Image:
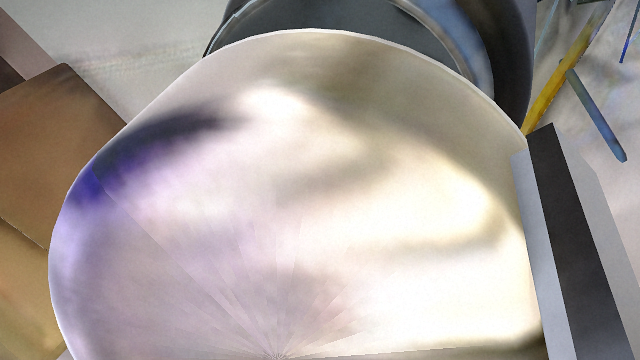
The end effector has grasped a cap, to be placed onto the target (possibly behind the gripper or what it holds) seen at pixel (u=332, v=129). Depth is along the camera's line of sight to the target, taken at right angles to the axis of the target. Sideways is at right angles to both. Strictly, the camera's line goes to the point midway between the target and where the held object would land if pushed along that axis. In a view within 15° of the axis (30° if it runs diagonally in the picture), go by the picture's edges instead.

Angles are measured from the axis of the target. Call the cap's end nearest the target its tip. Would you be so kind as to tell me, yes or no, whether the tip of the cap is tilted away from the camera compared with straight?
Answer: No
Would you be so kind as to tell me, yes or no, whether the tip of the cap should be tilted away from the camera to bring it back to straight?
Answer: Yes
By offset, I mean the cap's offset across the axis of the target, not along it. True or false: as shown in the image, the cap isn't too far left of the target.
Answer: True
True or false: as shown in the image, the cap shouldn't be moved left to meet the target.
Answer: False
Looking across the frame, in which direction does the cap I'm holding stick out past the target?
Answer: To the right.
